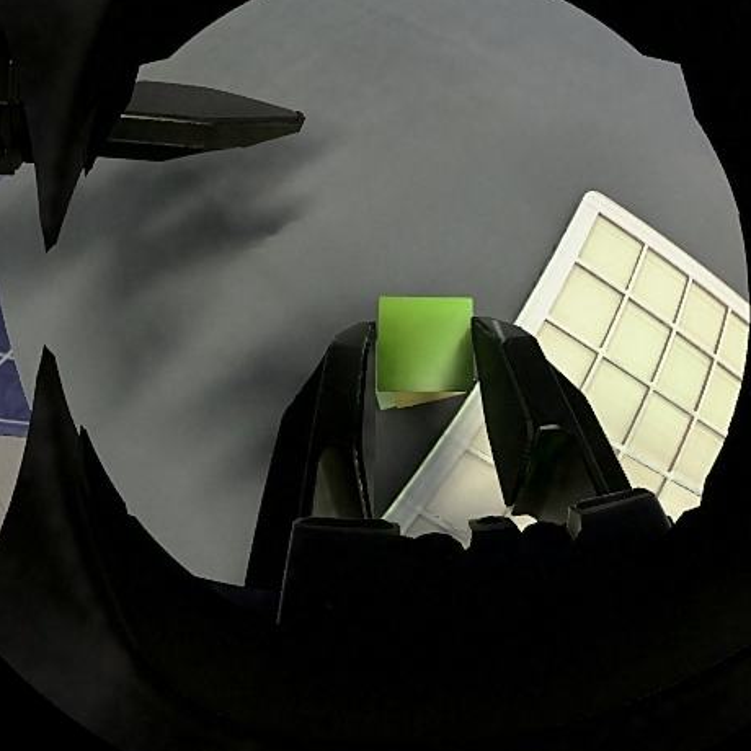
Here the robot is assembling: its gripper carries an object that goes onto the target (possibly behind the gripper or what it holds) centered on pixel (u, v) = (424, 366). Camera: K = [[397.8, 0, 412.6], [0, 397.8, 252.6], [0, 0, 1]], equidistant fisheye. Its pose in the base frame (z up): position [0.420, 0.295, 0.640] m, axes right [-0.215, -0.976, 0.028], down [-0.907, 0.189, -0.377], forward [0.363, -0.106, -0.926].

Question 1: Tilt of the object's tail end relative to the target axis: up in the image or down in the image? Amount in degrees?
Unclear from this view: probably between 15 degrees up and 30 degrees down. A closer look or another angle would help.
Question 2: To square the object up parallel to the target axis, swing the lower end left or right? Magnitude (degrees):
Hard to tell from this view: probably between 18 degrees left and 26 degrees right. I'd look again from closer, or from another side.
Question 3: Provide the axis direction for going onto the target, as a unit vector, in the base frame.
[0.00, 0.00, -1.00]
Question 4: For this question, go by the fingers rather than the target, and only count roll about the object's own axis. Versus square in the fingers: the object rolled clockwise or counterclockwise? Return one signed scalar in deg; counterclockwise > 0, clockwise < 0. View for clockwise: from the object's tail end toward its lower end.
-1
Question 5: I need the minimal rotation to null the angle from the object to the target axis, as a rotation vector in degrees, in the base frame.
[0, 2, 0]
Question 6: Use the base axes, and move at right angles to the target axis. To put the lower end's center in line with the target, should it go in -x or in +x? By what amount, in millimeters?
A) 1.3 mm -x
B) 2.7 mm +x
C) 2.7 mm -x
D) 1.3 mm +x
C
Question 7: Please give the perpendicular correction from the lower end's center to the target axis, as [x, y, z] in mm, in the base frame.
[-2.7, -1.1, 0.0]
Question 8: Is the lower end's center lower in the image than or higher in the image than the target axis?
higher
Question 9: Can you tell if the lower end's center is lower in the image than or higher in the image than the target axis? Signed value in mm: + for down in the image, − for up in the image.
-2.4
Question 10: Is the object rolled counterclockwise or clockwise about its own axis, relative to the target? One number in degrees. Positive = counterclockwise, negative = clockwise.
-13
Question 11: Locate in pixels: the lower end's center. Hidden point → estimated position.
(425, 345)
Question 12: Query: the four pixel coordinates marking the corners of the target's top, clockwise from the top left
(381, 339), (450, 324), (467, 392), (396, 409)
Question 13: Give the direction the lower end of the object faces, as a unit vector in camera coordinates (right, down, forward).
[-0.04, 0.34, 0.94]
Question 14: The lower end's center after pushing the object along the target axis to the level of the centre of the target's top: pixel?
(419, 360)
